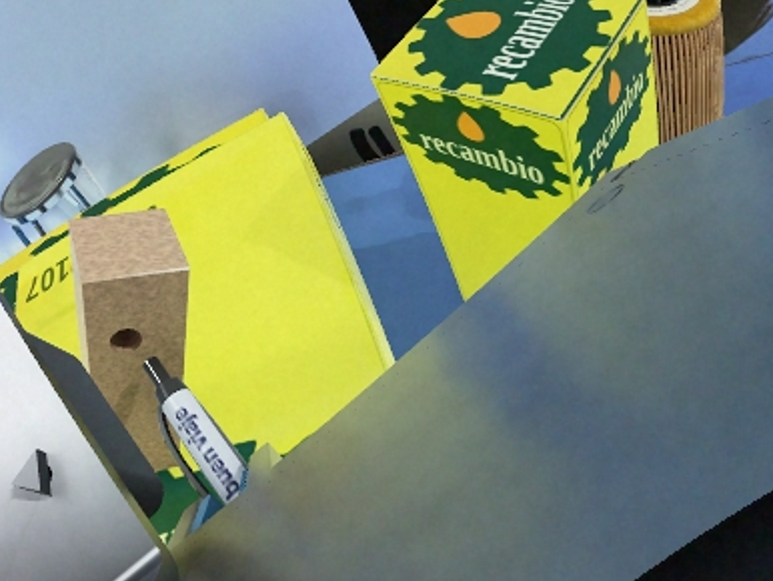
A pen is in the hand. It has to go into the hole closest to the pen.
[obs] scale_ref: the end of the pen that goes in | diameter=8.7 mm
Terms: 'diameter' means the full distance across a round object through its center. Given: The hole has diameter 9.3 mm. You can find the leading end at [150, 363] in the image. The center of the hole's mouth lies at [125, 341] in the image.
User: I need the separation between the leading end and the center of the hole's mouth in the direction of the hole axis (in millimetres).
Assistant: 5

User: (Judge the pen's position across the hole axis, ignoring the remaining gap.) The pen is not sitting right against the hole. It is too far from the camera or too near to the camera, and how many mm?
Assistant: Too far from the camera, by 6 mm.

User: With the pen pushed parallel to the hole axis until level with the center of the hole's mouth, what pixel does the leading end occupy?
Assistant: [146, 349]

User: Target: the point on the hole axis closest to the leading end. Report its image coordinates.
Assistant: [129, 354]

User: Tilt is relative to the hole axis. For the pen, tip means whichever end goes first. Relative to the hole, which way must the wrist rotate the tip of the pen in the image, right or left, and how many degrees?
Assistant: Right, 15 degrees

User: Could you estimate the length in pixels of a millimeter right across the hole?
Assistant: 3.6

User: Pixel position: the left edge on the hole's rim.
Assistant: [109, 346]

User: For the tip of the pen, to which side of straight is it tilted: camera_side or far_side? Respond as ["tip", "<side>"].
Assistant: ["tip", "camera_side"]

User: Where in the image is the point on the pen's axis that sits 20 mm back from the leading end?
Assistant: [186, 414]
